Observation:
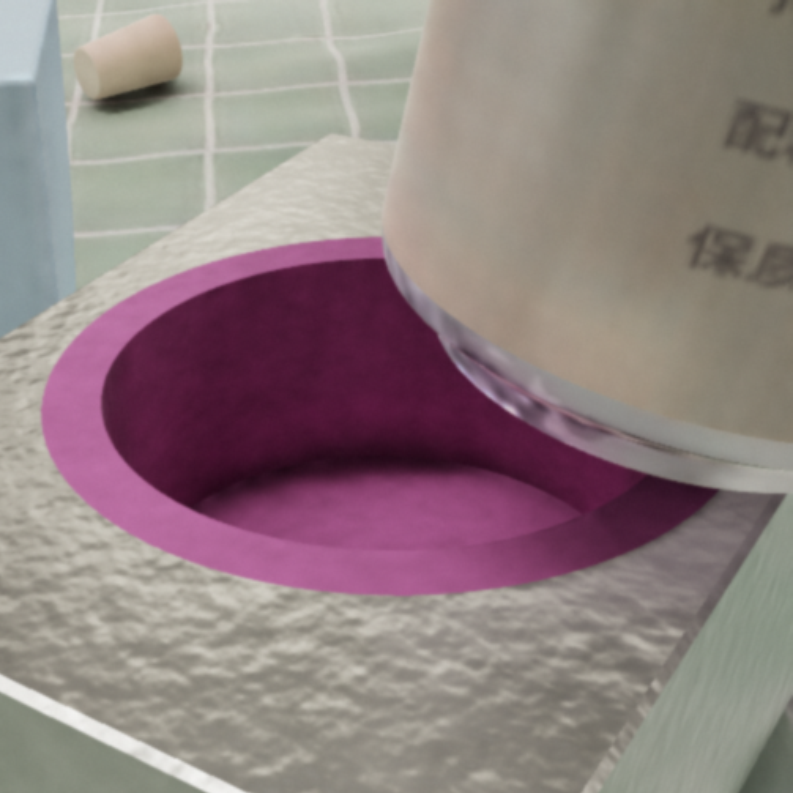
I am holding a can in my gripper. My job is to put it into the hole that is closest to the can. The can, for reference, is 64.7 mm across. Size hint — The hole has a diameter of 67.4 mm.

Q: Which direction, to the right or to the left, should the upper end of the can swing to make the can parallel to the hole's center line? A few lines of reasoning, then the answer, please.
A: Lower end at (659, 360)
30 mm back along its center line: (758, 90)
If it were straight, that would be at (695, 85)
The difference has a component of 65.0 px to the right
At about 11.07 px/mm, that's 65.0 / 11.07 = 5.9 mm
Its upper end leans asin(5.9 / 30) = 11° that way, so its lower end points to the left
Answer: Left

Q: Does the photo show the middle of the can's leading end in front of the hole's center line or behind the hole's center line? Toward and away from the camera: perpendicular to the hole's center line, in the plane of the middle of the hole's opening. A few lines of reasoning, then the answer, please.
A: Lower end at (659, 360), hole at (384, 380)
Gap along the axis ≈ 8.4 mm
Pushed straight in, it lands at (651, 427)
Its miss has a component of 32.2 px toward the viewer
Scale that way ≈ 4.47 px/mm
Offset = 32.2 / 4.47 = 7.2 mm
Answer: In front

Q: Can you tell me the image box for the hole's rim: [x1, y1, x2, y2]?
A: [101, 258, 680, 550]

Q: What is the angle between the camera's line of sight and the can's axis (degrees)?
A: 64

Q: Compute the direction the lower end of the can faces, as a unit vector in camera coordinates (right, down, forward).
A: [-0.13, 0.82, 0.55]

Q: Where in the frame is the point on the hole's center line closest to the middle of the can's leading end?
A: (384, 317)
